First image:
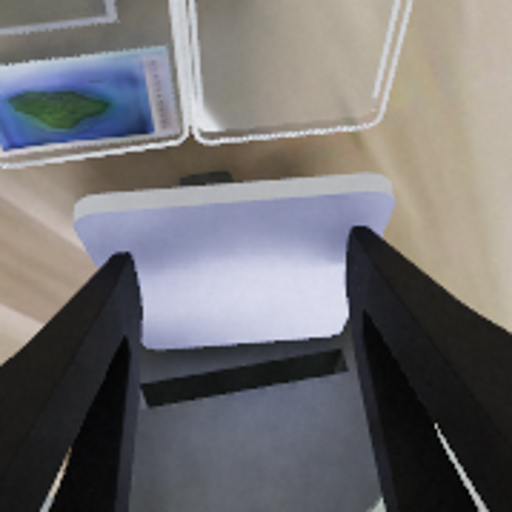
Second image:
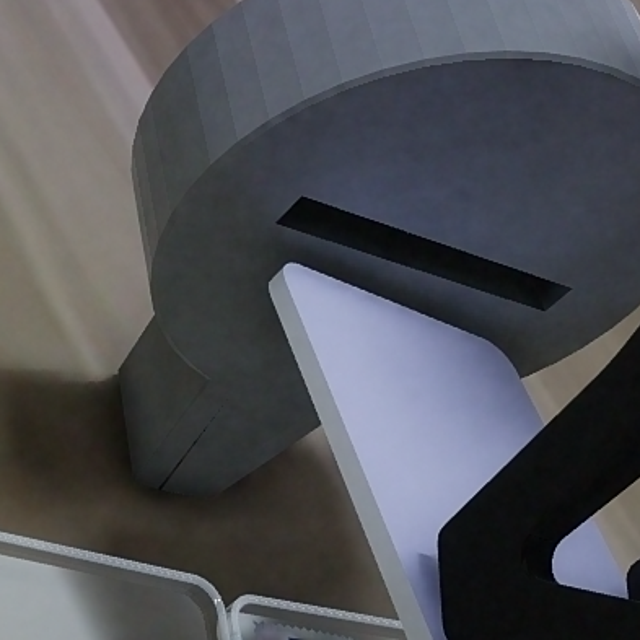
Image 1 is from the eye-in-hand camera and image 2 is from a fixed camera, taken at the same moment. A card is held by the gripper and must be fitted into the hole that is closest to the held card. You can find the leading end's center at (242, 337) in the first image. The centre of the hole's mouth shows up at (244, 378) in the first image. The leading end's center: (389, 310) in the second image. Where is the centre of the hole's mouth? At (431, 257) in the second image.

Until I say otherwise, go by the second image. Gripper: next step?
Swing the card's tail end 7° to the left and 3° further from the camera, pivoting on its leading end. Turn it 6° anticlockwise, as seen from its tail end. Shift the card 8.4 mm to the right and 5.2 mm nearer to the camera. Then guide it straight in.

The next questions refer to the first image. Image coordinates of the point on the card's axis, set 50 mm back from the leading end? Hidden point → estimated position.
(237, 261)

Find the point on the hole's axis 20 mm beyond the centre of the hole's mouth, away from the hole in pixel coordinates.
(244, 346)

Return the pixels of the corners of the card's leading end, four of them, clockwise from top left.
(152, 338), (332, 323), (334, 335), (152, 350)

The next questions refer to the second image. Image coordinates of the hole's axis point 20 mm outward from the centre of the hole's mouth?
(464, 366)

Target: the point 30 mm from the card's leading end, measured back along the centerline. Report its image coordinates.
(461, 466)

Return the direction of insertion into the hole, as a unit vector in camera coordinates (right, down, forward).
[-0.16, -0.74, 0.65]

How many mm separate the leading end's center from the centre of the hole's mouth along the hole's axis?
3.6 mm

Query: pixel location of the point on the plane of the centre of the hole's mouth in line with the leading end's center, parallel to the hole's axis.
(383, 291)

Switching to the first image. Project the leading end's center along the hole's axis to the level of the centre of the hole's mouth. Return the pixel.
(242, 342)

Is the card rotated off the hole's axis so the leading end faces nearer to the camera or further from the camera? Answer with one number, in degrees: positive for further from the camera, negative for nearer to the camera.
8

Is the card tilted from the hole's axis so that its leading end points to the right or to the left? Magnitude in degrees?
right, 1°

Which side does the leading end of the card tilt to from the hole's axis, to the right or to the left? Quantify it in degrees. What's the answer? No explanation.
right, 1°
